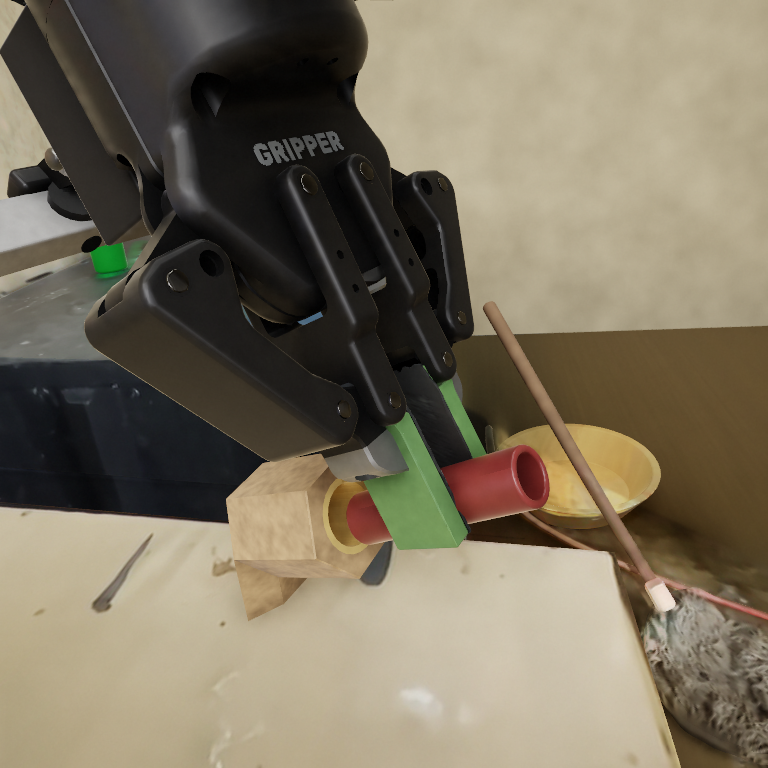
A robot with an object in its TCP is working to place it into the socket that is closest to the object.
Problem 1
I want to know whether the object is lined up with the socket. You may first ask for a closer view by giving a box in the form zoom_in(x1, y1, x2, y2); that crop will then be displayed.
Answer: zoom_in(240, 360, 550, 670)
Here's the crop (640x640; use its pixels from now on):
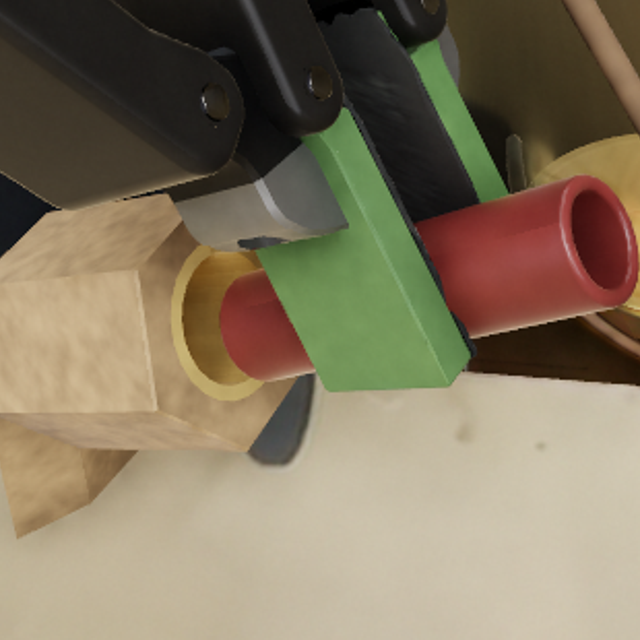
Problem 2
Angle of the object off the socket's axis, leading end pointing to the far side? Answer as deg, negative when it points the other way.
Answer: 4
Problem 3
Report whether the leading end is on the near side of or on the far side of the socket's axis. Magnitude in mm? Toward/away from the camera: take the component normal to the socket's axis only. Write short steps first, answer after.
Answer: Leading end at (257, 326), socket at (229, 317)
Gap along the axis ≈ 5.7 mm
Pushed straight in, it lands at (232, 328)
Its miss has a component of 2.3 px to the far side
Scale that way ≈ 4.23 px/mm
Offset = 2.3 / 4.23 = 0.5 mm
So: Far side, 0.5 mm
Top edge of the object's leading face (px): (249, 272)
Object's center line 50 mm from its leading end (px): (504, 263)
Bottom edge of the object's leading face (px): (265, 382)
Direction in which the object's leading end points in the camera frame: [-0.69, 0.31, 0.65]
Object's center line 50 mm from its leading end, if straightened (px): (525, 309)
